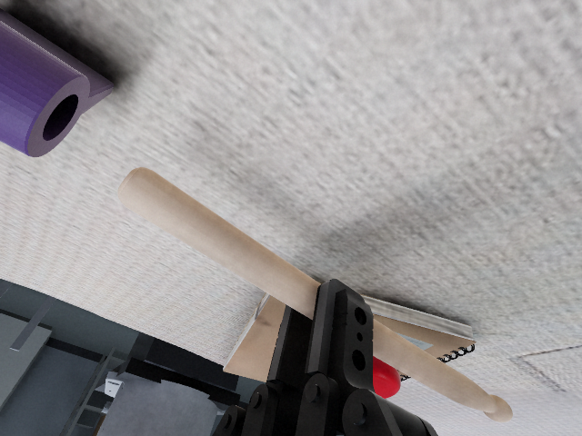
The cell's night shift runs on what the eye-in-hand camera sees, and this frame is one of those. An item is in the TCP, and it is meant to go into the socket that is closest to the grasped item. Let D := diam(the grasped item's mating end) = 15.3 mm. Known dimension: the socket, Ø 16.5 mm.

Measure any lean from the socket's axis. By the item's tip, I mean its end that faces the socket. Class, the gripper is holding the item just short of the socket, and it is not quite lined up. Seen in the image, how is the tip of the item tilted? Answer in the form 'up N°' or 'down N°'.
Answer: up 3°
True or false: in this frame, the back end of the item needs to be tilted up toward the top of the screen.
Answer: True
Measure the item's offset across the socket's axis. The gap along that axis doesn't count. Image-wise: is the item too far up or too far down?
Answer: Too far down
